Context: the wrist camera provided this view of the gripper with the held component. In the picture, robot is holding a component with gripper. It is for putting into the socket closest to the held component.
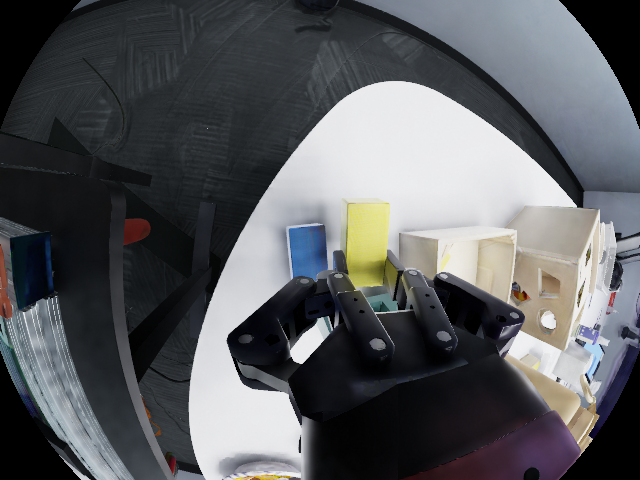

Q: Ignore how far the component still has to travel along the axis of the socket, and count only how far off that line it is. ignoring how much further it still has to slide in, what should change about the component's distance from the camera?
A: make it closer
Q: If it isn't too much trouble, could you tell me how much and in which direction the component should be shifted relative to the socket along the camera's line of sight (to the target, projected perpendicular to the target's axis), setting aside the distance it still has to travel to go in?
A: 3.0 mm toward the camera
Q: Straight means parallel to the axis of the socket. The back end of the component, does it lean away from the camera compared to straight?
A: Yes
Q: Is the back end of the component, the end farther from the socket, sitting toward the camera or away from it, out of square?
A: Away from it
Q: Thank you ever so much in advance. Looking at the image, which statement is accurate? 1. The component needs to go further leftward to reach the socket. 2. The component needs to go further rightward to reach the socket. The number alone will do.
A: 2
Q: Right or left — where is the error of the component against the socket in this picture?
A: Left
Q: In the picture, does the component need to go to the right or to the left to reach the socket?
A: It needs to go to the right.
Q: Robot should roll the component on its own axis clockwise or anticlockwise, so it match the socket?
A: anticlockwise
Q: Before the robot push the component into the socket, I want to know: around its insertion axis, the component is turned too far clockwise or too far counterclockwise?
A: Too far clockwise
